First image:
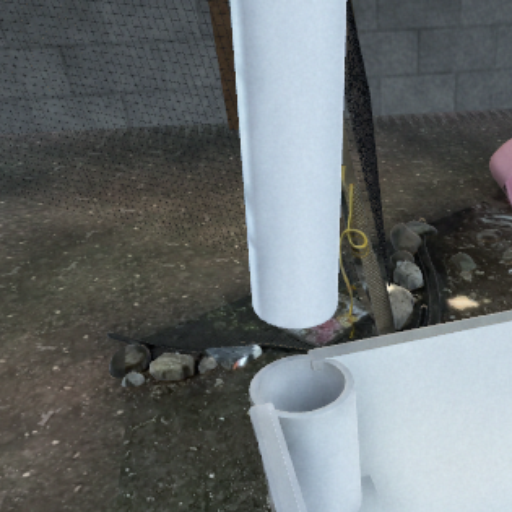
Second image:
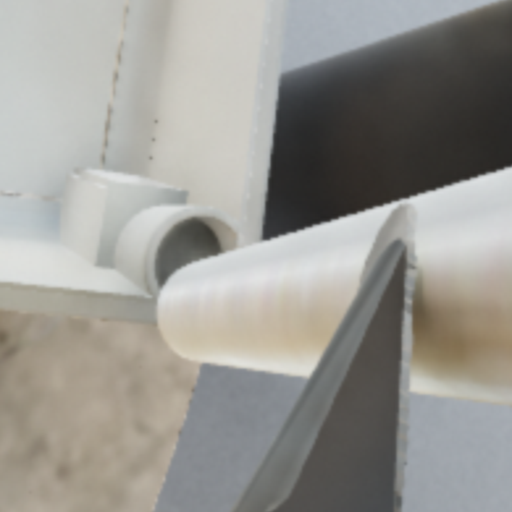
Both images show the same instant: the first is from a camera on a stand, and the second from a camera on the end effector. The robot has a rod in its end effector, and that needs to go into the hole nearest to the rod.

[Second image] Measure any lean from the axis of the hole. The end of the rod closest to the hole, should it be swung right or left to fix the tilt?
It should be swung left.

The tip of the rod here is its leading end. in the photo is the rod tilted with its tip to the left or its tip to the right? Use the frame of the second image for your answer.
right
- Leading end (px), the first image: (295, 304)

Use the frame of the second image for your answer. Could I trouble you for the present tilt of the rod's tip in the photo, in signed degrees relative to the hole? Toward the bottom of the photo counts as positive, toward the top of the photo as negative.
+5°
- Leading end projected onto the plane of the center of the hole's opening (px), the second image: (185, 304)
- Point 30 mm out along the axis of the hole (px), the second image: (248, 274)
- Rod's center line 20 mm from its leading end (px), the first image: (293, 194)
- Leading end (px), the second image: (202, 310)
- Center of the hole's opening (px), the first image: (302, 383)
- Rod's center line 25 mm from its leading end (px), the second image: (234, 308)
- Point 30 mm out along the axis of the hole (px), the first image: (281, 222)
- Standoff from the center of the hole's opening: 12 mm

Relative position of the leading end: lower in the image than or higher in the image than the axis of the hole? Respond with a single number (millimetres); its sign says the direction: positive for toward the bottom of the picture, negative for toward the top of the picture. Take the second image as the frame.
+6

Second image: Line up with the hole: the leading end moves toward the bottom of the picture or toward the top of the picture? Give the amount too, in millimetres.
6 mm up
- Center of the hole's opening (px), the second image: (200, 264)
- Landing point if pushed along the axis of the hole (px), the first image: (302, 362)

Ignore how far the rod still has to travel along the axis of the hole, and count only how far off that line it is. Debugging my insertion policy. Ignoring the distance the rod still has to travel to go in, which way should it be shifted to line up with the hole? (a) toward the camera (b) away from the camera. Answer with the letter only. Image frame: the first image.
a

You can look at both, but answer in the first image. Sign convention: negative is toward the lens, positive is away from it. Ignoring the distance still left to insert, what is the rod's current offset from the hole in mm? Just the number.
7

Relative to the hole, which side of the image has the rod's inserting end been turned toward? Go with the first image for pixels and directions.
Left

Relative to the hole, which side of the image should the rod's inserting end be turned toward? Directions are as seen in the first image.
Right
